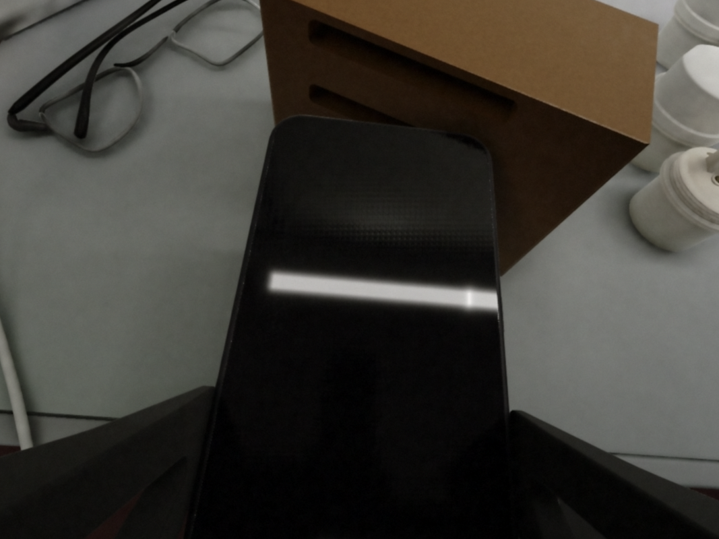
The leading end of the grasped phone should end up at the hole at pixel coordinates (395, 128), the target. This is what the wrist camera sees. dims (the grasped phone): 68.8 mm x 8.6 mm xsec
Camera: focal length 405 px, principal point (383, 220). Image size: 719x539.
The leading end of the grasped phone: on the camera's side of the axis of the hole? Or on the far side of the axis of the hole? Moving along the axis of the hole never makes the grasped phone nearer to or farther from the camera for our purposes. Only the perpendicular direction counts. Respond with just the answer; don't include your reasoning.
Camera's side
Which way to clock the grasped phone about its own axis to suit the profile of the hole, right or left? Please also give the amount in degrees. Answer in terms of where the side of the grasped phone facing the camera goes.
1 deg right
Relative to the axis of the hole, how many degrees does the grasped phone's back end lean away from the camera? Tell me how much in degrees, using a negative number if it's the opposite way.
1
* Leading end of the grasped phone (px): (384, 129)
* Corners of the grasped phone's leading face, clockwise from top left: (291, 110), (477, 132), (469, 147), (293, 126)
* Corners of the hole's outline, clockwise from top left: (308, 81), (490, 158), (480, 173), (309, 101)
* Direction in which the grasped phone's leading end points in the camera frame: [0.06, -0.90, 0.43]
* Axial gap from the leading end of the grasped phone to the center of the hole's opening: 13.7 mm
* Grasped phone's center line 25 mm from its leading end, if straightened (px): (351, 187)
